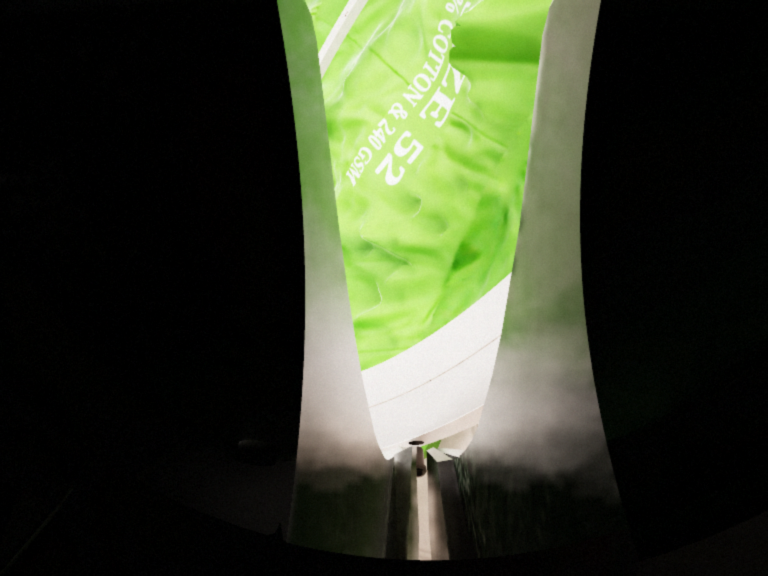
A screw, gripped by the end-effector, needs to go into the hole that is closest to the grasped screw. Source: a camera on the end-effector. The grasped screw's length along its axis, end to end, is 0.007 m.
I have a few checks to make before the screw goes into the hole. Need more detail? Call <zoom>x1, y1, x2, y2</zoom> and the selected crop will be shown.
<zoom>370, 390, 470, 490</zoom>
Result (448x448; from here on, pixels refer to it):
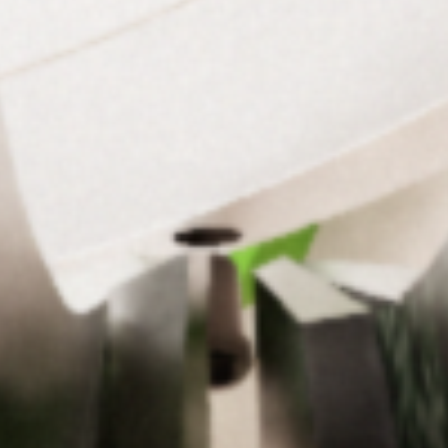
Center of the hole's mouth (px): [207, 237]
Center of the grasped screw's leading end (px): [206, 272]
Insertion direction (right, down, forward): [-0.02, -0.81, 0.58]
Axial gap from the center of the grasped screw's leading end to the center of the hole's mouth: 2.0 mm
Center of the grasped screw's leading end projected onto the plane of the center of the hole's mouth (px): [204, 240]
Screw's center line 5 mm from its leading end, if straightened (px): [211, 355]
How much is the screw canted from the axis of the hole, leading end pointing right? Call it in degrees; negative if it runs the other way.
-1
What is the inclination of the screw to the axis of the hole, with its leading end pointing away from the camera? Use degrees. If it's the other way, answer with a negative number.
22
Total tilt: 22°
